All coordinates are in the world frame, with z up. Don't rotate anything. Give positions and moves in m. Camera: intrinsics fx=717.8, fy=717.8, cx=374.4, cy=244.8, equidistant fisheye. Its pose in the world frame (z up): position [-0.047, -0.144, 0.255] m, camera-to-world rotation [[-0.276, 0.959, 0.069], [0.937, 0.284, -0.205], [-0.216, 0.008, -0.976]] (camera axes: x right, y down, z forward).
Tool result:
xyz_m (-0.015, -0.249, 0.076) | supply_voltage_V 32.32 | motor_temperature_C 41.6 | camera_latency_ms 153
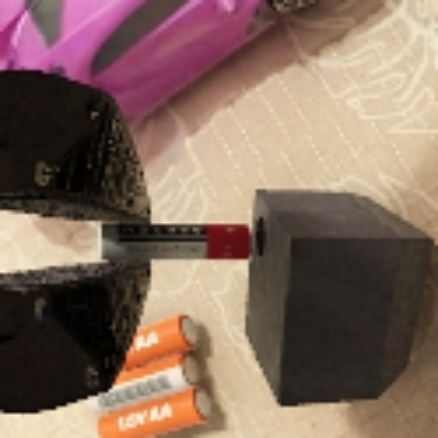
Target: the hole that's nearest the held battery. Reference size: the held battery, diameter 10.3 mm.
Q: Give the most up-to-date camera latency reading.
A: 153 ms
